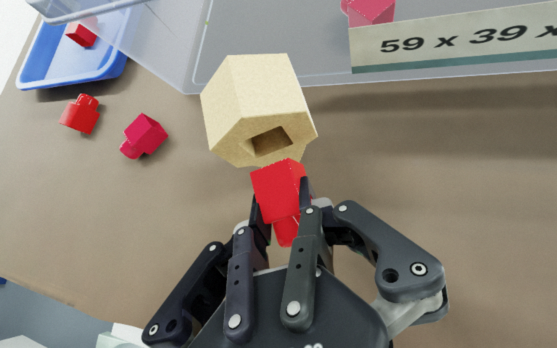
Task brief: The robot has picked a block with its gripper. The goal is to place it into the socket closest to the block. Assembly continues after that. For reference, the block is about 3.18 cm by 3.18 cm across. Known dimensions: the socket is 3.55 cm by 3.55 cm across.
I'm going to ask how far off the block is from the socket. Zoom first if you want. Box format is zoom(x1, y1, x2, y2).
zoom(190, 100, 370, 280)
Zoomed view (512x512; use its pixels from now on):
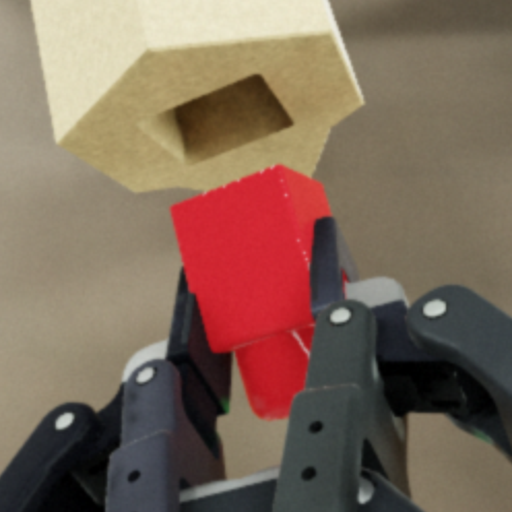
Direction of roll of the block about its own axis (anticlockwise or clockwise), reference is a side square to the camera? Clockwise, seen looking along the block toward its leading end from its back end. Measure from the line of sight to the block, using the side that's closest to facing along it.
anticlockwise
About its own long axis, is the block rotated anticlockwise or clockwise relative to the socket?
anticlockwise
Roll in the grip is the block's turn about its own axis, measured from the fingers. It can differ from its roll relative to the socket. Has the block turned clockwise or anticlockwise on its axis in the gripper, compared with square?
anticlockwise
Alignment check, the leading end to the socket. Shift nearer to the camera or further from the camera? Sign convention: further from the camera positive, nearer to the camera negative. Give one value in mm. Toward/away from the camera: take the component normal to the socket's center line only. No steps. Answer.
2.5
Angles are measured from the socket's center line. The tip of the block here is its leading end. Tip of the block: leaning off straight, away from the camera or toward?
Toward
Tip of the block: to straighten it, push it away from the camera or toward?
Away
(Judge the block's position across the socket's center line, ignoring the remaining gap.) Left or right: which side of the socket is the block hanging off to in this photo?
right
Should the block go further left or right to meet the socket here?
left
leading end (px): (248, 194)
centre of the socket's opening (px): (219, 124)
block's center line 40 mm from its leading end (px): (289, 343)
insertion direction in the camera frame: [-0.25, -0.90, 0.35]
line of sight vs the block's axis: 75.0°
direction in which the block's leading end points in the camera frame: [-0.25, -0.94, 0.24]
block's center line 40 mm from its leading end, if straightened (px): (289, 341)
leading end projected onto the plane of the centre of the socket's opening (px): (227, 117)
